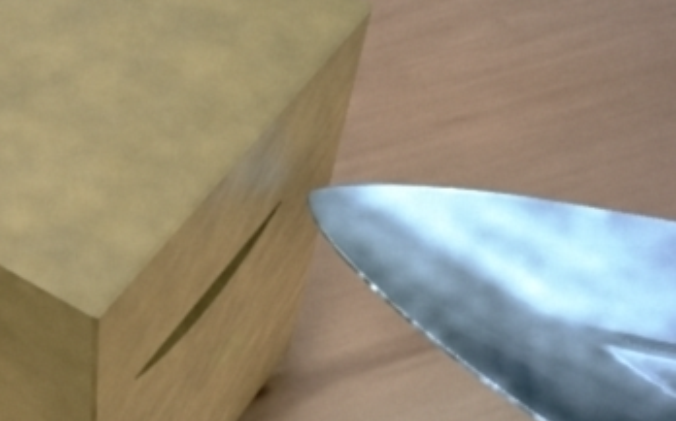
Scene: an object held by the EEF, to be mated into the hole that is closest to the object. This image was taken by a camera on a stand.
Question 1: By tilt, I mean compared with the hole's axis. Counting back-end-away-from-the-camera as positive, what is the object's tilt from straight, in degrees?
7 degrees

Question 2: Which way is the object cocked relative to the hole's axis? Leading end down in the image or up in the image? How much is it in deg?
1° down

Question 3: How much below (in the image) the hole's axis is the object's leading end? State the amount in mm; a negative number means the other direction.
-19.1

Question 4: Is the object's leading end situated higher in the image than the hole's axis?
Yes

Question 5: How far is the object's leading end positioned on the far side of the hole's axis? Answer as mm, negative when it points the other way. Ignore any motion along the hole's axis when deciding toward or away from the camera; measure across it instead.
+11.2

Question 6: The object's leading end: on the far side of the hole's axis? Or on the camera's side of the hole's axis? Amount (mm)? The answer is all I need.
11.2 mm to the far side
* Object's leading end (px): (308, 195)
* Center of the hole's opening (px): (211, 294)
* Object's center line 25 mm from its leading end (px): (468, 269)
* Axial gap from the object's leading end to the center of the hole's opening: 3.2 mm
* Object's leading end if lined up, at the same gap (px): (230, 304)
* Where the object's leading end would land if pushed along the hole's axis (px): (289, 186)
